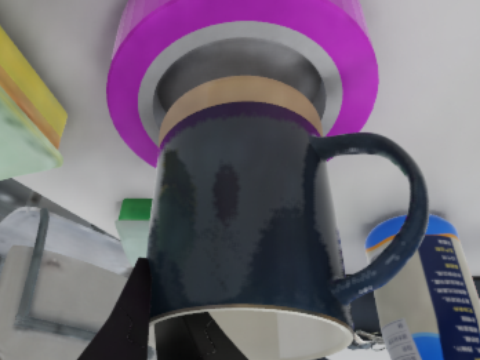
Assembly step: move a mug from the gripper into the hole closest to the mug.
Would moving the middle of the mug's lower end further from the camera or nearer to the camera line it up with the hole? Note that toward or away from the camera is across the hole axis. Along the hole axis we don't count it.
Nearer
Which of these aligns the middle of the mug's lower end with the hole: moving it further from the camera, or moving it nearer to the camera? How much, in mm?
9.0 mm nearer
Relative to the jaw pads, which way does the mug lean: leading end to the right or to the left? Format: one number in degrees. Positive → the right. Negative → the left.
0
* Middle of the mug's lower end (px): [238, 133]
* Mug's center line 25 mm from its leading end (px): [239, 173]
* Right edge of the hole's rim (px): [325, 108]
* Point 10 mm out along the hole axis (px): [237, 128]
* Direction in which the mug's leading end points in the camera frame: [0.05, -0.86, 0.51]
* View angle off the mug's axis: 48 degrees
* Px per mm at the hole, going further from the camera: 1.5
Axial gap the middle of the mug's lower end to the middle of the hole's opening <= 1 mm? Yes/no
No
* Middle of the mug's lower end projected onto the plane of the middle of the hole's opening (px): [238, 126]
